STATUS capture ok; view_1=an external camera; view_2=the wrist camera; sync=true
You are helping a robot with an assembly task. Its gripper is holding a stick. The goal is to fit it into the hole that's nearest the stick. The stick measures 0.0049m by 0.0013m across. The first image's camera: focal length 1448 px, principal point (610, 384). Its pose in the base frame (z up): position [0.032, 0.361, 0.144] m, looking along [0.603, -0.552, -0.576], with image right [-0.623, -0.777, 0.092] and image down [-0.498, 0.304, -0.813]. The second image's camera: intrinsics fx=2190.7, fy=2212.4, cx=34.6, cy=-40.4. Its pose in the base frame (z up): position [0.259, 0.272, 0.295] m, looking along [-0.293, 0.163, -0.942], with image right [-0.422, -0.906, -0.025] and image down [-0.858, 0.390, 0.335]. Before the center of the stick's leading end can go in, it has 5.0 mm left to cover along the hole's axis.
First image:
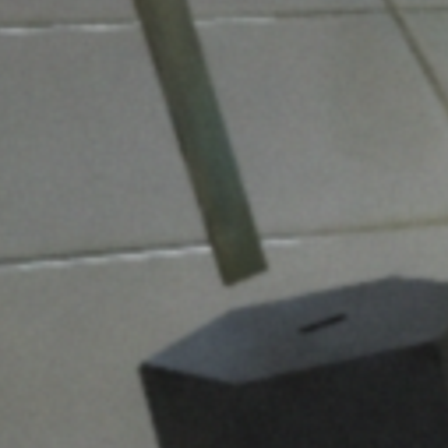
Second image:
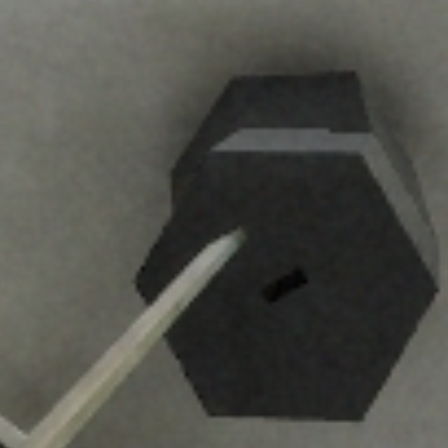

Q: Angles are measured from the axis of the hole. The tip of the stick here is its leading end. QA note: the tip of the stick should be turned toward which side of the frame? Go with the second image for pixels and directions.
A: Left

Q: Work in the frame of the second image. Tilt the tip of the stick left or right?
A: Left

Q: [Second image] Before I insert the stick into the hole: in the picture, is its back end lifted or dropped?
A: Dropped

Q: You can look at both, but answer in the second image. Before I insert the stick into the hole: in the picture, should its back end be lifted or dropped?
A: Lifted

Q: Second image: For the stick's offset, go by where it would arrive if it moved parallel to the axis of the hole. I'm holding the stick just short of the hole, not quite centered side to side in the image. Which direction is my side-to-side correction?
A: Rightward.

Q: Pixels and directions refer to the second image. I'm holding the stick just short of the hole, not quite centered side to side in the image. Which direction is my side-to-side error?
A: Leftward.

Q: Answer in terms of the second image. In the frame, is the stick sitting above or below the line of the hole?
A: Above

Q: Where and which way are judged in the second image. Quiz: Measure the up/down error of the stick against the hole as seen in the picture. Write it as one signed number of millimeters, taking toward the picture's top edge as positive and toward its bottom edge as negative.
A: +6 mm
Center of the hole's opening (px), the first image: (323, 323)
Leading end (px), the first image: (246, 277)
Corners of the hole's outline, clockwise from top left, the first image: (294, 331), (341, 314), (352, 316), (305, 333)
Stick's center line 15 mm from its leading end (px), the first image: (201, 131)
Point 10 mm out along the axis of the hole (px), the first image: (301, 224)
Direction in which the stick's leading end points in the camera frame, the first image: [0.19, 0.91, 0.38]
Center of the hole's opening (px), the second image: (284, 286)
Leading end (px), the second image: (226, 242)
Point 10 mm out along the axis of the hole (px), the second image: (277, 297)
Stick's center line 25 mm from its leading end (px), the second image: (188, 284)
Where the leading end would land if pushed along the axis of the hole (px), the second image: (230, 237)
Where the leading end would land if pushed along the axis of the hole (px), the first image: (257, 325)
